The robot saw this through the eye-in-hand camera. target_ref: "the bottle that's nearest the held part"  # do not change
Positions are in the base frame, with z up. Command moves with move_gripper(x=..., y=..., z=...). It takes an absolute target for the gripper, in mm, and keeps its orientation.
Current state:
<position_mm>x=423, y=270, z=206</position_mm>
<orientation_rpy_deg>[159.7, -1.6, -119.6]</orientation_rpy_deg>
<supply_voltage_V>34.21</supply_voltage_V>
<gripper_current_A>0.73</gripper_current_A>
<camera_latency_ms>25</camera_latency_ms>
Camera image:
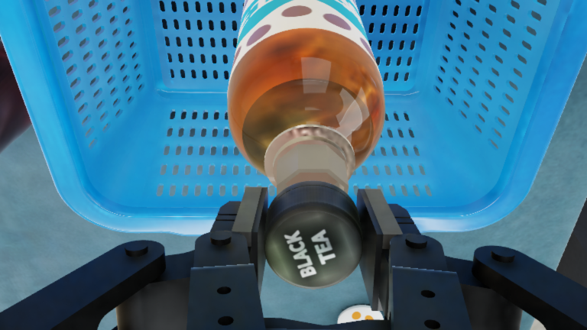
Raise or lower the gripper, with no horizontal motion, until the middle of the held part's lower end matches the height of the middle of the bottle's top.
move_gripper(x=423, y=270, z=200)
